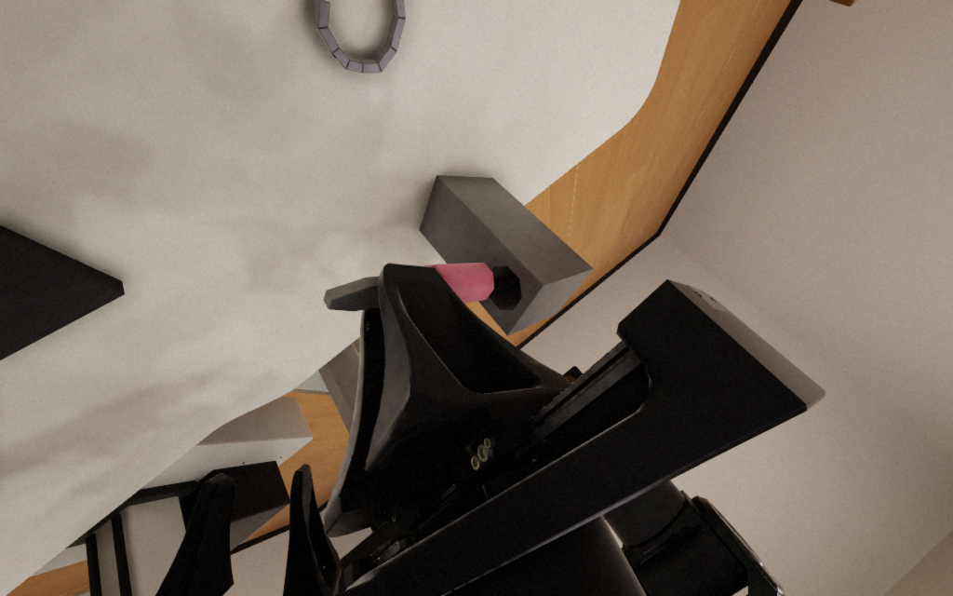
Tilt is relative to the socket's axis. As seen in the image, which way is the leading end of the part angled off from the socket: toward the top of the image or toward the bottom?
bottom
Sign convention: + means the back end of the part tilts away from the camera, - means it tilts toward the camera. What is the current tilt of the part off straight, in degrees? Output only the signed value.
-7
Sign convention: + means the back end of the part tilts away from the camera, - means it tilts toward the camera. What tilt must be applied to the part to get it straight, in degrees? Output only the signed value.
+7
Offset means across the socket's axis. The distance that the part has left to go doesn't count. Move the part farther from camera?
No
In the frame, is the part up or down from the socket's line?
It's up from the line in the frame.
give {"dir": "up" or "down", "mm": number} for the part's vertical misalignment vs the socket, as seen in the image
{"dir": "up", "mm": 7.0}
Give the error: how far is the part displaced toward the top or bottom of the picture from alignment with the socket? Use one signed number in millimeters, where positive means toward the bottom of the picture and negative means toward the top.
-7.0 mm
